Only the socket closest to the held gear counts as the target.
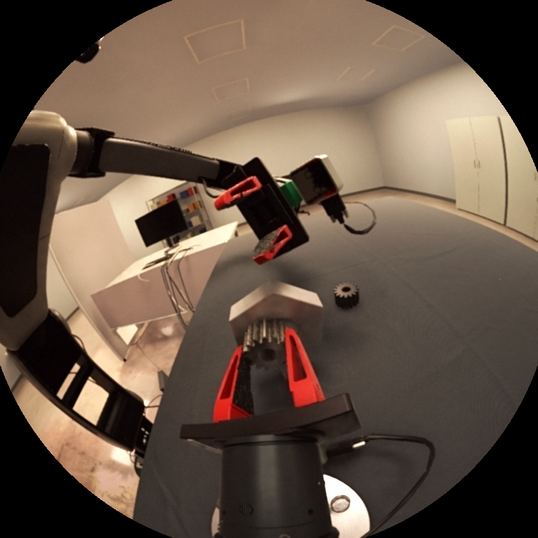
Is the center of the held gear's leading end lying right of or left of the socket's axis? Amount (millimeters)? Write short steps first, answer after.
Leading end at (267, 335), socket at (279, 334)
Gap along the axis ≈ 4.1 mm
Pushed straight in, it lands at (267, 332)
Its miss has a component of 11.4 px left
Scale that way ≈ 1.06 px/mm
Offset = 11.4 / 1.06 = 10.8 mm
Answer: left, 10.8 mm
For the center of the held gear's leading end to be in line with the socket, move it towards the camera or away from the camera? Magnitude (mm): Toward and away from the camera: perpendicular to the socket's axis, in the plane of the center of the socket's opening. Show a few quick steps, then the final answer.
Leading end at (267, 335), socket at (279, 334)
Gap along the axis ≈ 4.1 mm
Pushed straight in, it lands at (267, 332)
Its miss has a component of 3.4 px towards the camera
Scale that way ≈ 0.74 px/mm
Offset = 3.4 / 0.74 = 4.6 mm
Answer: away, 4.6 mm
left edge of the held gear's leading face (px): (245, 337)
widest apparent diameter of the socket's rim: 46 px
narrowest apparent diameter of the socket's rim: 32 px
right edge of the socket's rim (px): (302, 331)
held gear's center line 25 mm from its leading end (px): (268, 355)
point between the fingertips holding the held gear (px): (263, 338)
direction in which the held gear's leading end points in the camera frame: [-0.02, -0.36, 0.93]
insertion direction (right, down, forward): [-0.07, -0.42, 0.90]
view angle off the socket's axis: 45 degrees
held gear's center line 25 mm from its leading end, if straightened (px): (269, 356)
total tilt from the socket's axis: 5 degrees
